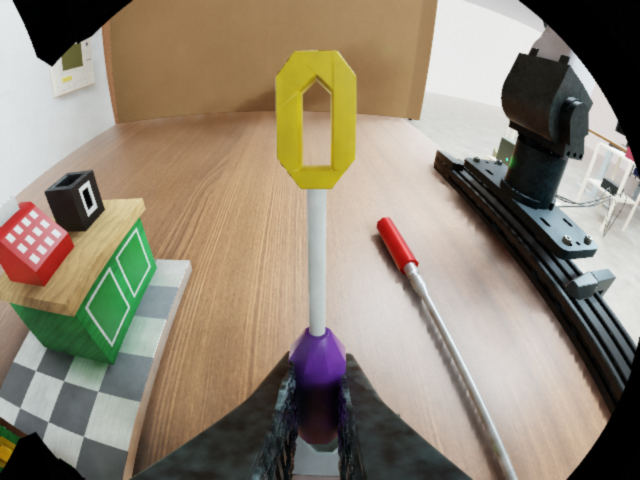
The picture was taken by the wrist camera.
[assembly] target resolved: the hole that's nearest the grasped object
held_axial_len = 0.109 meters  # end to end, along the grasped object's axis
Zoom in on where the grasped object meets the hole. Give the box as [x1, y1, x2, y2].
[170, 270, 380, 480]
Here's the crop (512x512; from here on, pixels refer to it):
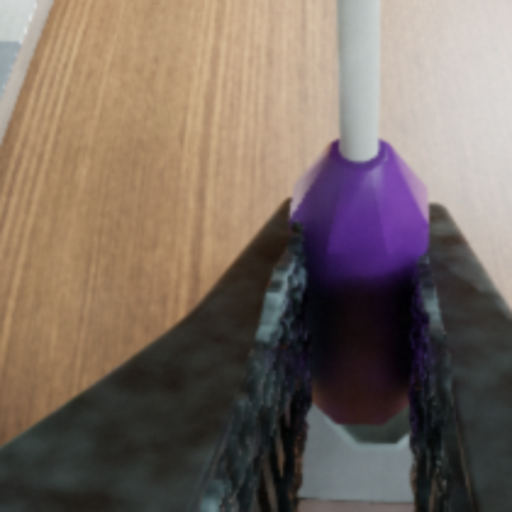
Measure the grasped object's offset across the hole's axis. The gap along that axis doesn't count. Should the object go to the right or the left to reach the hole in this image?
The right
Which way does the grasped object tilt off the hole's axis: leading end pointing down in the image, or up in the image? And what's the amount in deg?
down, 15°
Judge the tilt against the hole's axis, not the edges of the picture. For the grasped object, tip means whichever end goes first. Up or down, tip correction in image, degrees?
Up 15°
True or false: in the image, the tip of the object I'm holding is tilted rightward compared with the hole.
True
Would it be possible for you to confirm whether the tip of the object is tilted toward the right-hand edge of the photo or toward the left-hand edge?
It is tilted toward the right-hand edge.
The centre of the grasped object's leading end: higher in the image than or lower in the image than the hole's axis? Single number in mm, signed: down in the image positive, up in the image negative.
6.6
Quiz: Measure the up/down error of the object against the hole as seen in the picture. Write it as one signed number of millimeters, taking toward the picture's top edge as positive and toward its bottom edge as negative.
-6.6 mm
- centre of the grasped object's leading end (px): [361, 388]
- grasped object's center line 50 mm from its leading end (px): [358, 118]
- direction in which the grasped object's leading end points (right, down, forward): [0.00, 0.93, 0.36]
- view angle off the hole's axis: 16°
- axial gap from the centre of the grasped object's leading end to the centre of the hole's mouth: 31.5 mm
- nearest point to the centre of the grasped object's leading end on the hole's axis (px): [391, 348]
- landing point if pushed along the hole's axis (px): [353, 435]
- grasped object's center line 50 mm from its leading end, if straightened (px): [387, 224]
